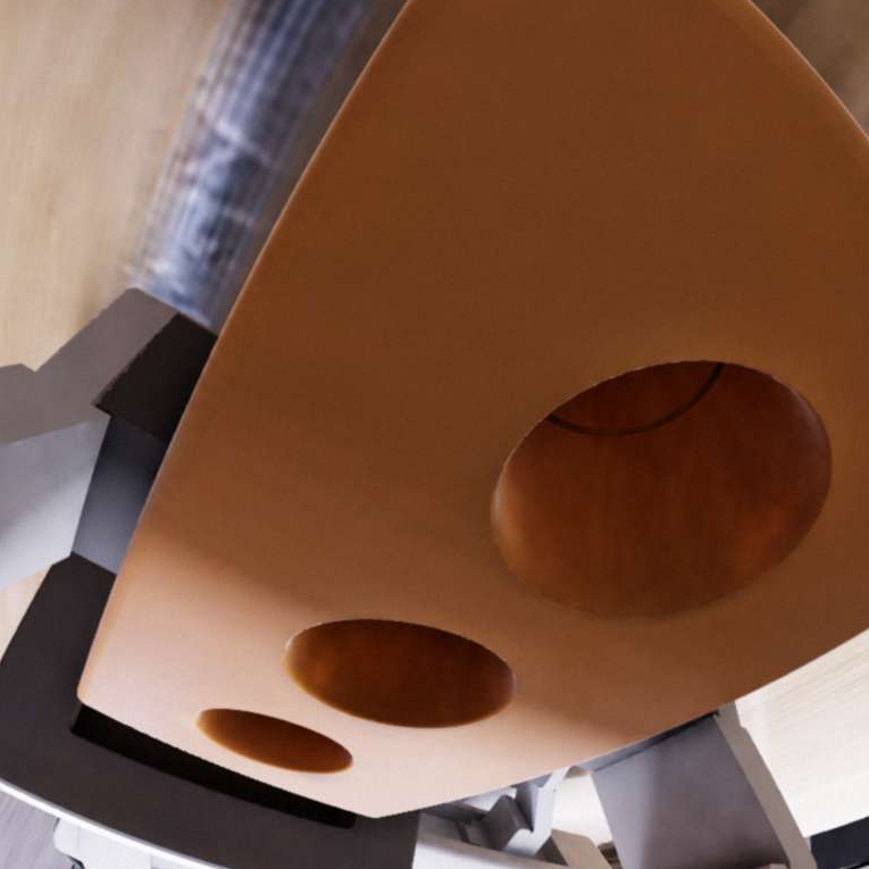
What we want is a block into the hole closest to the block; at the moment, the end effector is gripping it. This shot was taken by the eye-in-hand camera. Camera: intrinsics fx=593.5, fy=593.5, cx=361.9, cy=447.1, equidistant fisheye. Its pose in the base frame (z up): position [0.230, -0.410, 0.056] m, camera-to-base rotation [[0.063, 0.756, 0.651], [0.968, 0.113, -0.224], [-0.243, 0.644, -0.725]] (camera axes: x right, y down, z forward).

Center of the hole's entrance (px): (242, 692)
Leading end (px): (263, 669)
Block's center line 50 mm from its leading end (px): (435, 523)
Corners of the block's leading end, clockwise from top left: (166, 515), (408, 635), (375, 820), (73, 700)
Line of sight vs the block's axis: 28°
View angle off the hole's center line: 21°
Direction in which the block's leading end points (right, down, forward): [-0.49, 0.59, 0.64]
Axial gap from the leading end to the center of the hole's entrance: 15 mm
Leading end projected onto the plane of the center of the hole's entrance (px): (242, 692)
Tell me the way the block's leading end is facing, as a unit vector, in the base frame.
[0.83, -0.55, 0.03]
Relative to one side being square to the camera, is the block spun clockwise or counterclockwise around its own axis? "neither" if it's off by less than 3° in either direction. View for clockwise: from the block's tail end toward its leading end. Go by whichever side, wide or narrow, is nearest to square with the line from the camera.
Counterclockwise
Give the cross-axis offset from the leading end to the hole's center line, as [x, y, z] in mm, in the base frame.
[-0.1, -0.1, 0.0]
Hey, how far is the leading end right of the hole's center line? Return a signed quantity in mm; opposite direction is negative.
0
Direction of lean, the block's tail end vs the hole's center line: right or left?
Right
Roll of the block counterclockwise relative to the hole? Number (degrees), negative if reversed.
-1
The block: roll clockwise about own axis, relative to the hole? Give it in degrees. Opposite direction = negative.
1
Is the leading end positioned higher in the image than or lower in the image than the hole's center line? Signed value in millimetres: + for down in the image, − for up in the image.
0
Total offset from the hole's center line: 0 mm
